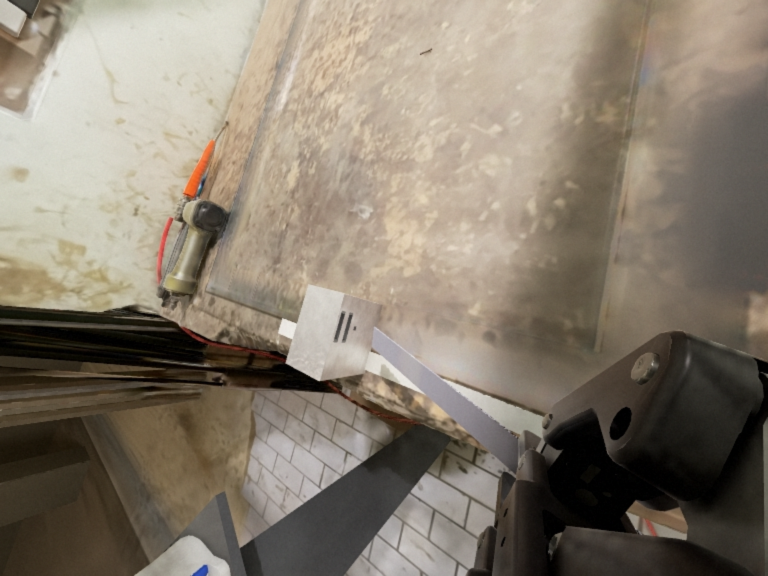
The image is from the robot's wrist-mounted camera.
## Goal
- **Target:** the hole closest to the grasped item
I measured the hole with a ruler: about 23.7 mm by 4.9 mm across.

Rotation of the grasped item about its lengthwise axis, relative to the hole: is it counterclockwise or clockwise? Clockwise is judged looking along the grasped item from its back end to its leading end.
Counterclockwise
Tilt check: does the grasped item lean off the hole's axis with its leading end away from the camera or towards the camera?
Away
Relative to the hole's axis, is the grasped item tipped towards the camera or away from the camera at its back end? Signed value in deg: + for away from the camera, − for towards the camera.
-13
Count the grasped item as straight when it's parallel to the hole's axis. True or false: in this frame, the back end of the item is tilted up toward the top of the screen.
False
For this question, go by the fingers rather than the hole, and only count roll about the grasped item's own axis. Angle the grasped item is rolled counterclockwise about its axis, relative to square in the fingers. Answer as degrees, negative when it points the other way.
25
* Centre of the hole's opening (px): (347, 327)
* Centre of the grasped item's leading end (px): (373, 336)
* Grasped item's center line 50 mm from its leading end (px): (414, 371)
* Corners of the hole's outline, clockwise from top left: (349, 314), (352, 315), (345, 340), (342, 340)
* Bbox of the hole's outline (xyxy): [342, 314, 352, 340]
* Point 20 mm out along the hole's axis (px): (365, 333)
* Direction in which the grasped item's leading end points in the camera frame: [-0.61, -0.34, 0.72]
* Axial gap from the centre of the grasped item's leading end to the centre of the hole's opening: 29 mm
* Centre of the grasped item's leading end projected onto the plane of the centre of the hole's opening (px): (347, 328)
